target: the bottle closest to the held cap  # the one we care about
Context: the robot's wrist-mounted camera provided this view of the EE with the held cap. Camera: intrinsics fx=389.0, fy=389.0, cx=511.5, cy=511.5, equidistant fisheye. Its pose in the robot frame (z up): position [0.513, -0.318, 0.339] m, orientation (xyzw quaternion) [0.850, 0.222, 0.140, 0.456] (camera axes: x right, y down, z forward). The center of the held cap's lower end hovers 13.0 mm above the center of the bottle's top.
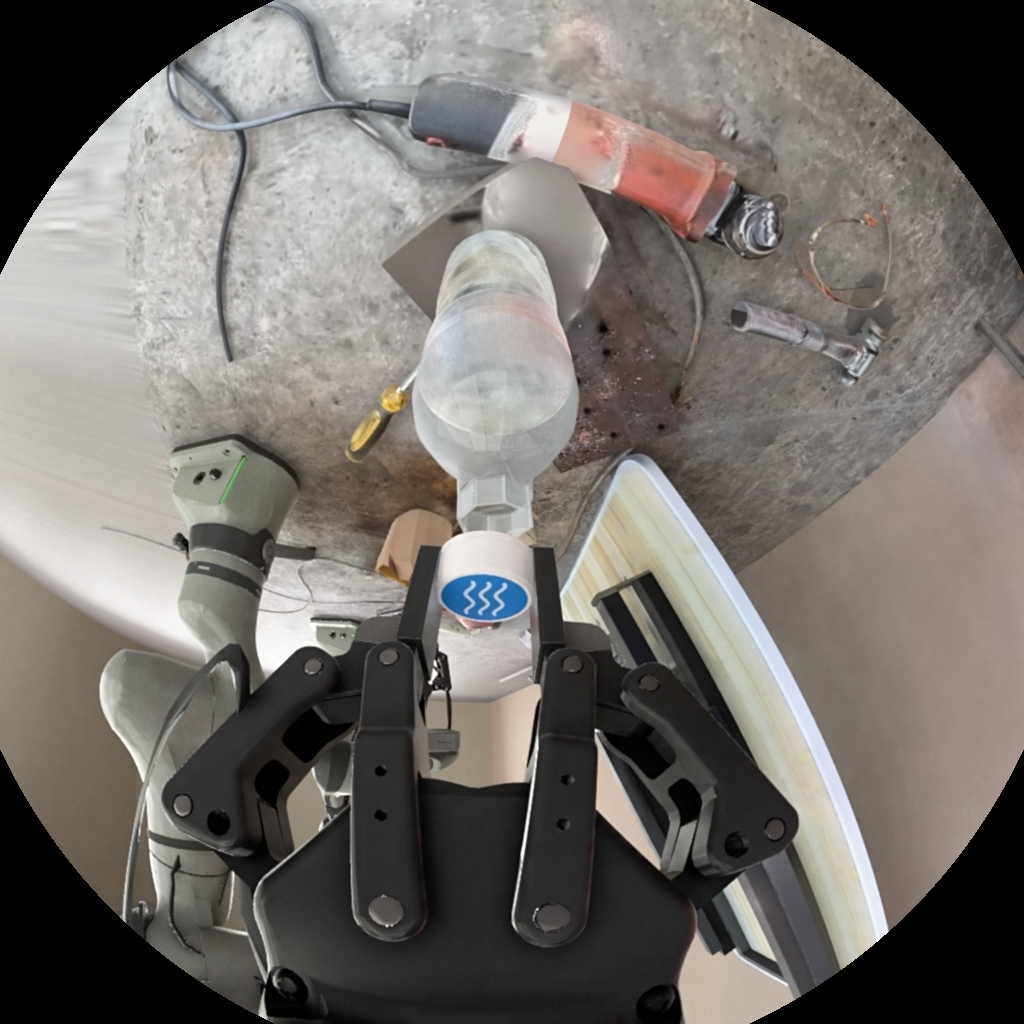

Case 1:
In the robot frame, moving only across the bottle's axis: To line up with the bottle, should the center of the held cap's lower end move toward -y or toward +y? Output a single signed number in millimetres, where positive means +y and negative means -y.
5
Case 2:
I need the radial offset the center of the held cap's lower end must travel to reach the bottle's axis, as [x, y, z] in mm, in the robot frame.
[0.7, 5.1, 0.0]
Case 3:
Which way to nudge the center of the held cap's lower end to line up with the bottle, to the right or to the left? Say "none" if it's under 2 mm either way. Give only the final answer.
right
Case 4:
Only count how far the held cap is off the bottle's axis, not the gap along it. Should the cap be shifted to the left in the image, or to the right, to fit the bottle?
It should be shifted to the right.
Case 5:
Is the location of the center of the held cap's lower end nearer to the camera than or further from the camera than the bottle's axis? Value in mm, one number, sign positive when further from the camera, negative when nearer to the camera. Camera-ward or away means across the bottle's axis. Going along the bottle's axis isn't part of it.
4
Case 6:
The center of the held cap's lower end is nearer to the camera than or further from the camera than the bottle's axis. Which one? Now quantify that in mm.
further, 4 mm
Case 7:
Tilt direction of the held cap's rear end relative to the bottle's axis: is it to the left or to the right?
left
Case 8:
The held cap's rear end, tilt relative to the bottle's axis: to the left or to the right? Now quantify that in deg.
left, 2.9 deg
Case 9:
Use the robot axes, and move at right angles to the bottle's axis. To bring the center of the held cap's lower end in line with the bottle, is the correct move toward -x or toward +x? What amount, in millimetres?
+x, 1 mm
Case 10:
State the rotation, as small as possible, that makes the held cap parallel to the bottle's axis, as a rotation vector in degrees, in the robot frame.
[9, 8, 0]
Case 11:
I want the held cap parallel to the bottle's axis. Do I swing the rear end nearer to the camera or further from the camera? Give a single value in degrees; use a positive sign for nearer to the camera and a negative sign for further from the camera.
-12.1
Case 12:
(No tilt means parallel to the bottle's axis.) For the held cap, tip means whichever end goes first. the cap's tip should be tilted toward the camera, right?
yes
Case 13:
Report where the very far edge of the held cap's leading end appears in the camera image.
(487, 590)
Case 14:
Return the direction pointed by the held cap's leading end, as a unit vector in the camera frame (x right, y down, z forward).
[0.01, -0.70, 0.71]
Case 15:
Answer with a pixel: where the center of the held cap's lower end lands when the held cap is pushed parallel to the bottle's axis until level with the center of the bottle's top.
(486, 529)
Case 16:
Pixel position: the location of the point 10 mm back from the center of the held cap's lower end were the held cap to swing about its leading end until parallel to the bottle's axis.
(487, 591)
